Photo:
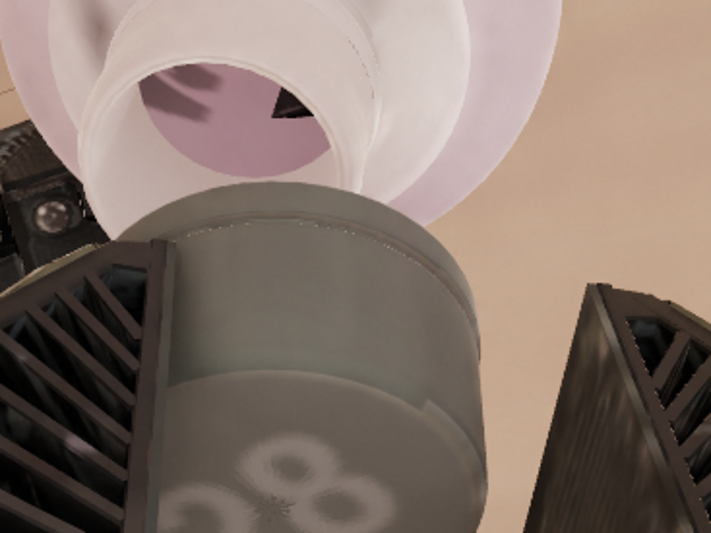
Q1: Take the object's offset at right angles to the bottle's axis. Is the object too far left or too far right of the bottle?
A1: right

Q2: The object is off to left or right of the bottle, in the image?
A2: Right

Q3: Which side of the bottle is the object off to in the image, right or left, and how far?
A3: Right, 8 mm

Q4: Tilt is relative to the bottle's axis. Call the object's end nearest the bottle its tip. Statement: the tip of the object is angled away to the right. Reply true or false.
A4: false

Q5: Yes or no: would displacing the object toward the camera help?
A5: Yes

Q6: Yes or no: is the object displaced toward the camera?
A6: No

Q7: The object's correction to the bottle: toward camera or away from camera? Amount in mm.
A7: Toward camera, 1 mm.

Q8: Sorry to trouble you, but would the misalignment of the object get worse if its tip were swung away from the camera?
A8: No

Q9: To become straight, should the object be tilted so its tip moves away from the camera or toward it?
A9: It should be tilted so its tip moves away from the camera.

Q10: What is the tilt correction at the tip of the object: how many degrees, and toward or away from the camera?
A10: 10° away from the camera
